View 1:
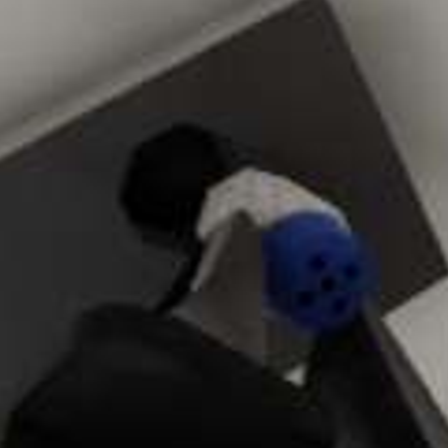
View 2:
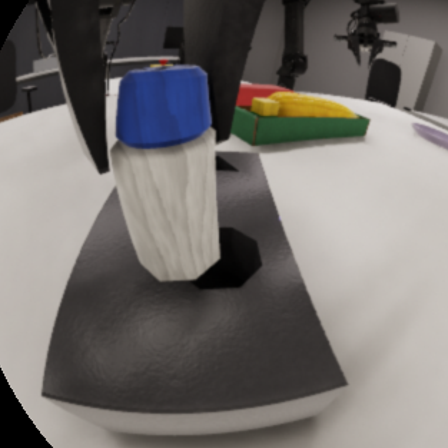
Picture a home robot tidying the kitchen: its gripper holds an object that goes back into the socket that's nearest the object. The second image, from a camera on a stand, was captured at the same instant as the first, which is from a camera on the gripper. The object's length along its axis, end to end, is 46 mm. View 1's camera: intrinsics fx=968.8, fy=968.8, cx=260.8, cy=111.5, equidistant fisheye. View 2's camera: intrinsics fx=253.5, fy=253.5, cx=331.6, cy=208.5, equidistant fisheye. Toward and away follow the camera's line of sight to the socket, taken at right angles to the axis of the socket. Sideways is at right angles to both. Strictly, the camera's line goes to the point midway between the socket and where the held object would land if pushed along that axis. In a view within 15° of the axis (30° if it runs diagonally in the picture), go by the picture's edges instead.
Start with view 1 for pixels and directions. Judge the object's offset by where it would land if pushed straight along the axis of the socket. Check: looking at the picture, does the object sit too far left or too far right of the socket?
Too far right

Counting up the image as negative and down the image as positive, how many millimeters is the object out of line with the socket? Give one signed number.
+5.7 mm

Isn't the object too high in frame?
No

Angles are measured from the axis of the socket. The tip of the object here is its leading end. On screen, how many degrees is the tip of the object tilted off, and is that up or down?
2°, up

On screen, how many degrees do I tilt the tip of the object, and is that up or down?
2°, down

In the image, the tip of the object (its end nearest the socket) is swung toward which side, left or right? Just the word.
left

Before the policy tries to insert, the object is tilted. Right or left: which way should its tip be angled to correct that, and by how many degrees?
Right, 2 degrees
